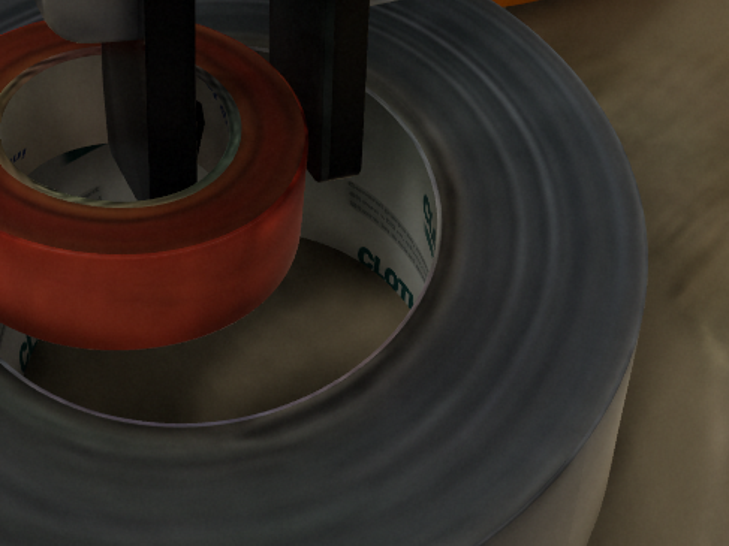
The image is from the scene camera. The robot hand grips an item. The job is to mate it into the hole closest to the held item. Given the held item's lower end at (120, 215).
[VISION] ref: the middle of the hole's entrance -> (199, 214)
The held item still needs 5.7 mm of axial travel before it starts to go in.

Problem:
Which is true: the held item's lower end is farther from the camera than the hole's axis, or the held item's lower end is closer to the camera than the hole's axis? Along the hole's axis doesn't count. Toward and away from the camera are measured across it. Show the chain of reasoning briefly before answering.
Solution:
Bottom at (120, 215), hole at (199, 214)
Gap along the axis ≈ 5.7 mm
Pushed straight in, it lands at (126, 239)
Its miss has a component of 11.0 px closer to the camera
Scale that way ≈ 4.9 px/mm
Offset = 11.0 / 4.9 = 2.2 mm
Final answer: closer
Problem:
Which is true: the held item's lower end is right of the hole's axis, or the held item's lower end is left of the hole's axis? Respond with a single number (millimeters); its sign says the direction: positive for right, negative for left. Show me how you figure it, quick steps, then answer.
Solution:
Bottom at (120, 215), hole at (199, 214)
Gap along the axis ≈ 5.7 mm
Pushed straight in, it lands at (126, 239)
Its miss has a component of 77.0 px left
Scale that way ≈ 6.62 px/mm
Offset = 77.0 / 6.62 = 11.6 mm
Final answer: -11.6
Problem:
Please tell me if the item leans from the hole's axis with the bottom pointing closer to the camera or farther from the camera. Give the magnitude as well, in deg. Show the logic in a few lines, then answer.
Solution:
If it were straight, the item would be seen about 41° from end-on
It's seen about 45° from end-on
Its upper end leans 45 - 41 = 4° farther from the camera, so its bottom points closer to the camera
Final answer: 4° closer
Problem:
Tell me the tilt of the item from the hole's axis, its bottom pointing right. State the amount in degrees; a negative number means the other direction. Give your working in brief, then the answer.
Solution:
Bottom at (120, 215)
10 mm back along its center line: (121, 166)
If it were straight, that would be at (111, 170)
The difference has a component of 10.6 px right
At about 7.09 px/mm, that's 10.6 / 7.09 = 1.5 mm
Its upper end leans asin(1.5 / 10) = 9° that way, so its bottom points left
Final answer: -9
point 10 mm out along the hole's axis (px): (193, 171)
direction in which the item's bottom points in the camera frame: [-0.17, 0.72, 0.67]
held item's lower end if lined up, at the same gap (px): (196, 190)
